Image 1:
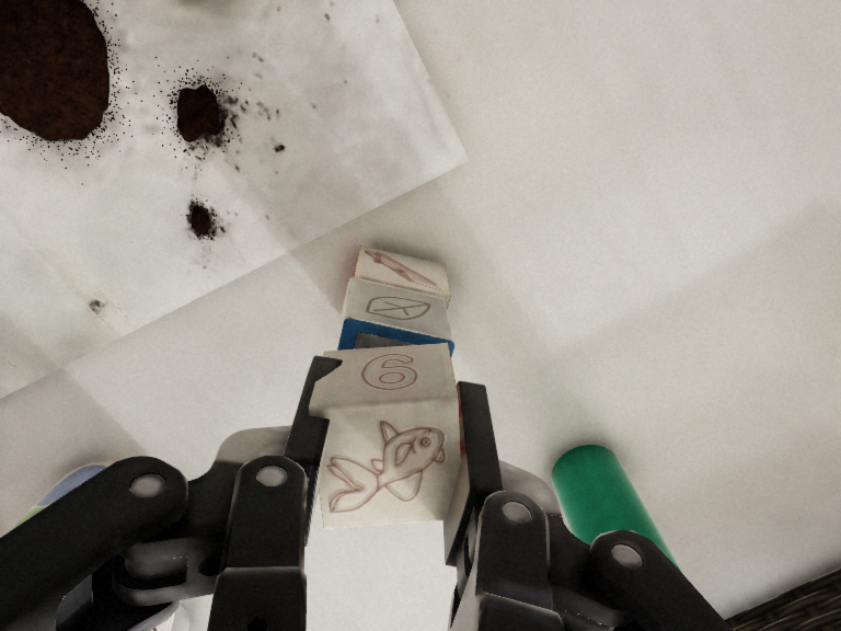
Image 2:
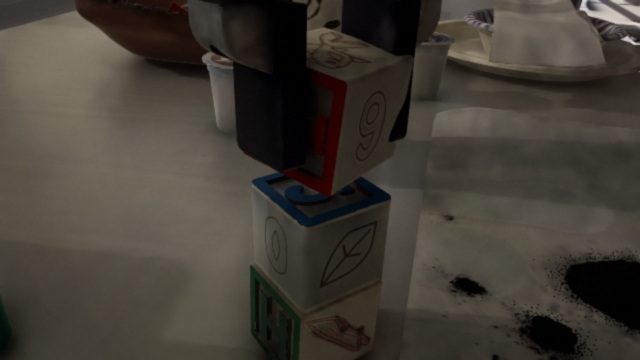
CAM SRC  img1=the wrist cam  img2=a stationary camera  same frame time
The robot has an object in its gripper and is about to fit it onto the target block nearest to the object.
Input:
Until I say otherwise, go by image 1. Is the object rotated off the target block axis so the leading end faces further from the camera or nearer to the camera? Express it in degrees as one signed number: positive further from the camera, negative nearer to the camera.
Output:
5
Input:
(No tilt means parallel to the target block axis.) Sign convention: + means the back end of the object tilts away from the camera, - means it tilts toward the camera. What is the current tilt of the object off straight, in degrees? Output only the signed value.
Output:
-5
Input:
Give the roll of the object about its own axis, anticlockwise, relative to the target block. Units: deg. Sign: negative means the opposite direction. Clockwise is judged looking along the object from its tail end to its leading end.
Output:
18
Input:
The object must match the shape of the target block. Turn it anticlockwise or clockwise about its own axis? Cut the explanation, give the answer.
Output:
clockwise
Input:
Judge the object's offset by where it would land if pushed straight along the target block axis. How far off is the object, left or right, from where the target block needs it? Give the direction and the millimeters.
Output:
0.7 mm right
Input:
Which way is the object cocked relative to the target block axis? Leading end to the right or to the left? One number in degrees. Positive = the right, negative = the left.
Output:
0
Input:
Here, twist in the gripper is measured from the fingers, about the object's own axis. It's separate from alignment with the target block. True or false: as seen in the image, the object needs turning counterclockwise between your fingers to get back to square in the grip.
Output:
False
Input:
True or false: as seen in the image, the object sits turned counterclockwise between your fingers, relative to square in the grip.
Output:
True
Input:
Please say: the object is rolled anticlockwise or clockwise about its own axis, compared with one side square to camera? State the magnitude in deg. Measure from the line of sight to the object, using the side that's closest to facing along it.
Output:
anticlockwise, 5 degrees
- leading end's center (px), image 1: (390, 400)
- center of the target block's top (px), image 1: (388, 378)
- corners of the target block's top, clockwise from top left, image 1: (344, 317), (457, 342), (428, 433), (321, 412)
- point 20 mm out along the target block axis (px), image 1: (387, 421)
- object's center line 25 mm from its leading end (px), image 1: (389, 454)
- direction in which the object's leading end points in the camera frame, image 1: [-0.04, -0.33, 0.94]
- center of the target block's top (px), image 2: (320, 187)
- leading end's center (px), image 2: (319, 155)
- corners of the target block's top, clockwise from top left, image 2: (249, 179), (332, 156), (394, 196), (304, 227)
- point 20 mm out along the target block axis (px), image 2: (323, 122)
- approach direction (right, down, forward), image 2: [-0.04, 0.88, 0.47]
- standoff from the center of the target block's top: 10.2 mm
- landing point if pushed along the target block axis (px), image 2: (318, 188)
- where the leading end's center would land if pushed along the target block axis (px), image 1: (390, 379)
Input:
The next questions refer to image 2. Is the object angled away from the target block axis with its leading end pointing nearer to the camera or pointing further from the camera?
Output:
further
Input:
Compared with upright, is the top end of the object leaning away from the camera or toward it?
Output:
toward
